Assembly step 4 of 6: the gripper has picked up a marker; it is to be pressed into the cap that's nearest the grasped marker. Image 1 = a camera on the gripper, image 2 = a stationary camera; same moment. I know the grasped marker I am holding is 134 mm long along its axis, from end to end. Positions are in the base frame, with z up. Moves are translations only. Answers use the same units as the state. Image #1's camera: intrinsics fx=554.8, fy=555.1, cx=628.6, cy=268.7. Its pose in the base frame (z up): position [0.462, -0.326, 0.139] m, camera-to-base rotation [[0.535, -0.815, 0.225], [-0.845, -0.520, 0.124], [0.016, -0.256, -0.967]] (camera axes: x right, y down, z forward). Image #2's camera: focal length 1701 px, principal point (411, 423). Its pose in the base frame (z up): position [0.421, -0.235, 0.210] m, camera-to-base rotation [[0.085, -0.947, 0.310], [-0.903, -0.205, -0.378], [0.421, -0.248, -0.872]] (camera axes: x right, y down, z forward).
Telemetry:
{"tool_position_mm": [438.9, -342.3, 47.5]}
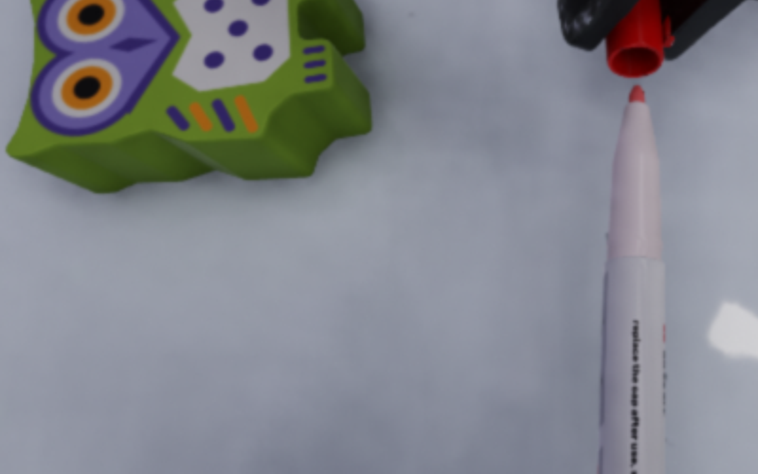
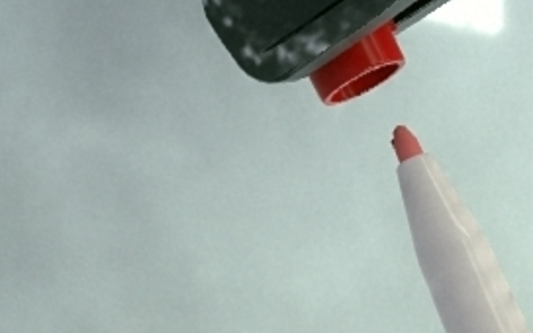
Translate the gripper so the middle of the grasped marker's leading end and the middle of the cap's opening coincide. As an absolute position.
[444.2, -338.6, 45.4]
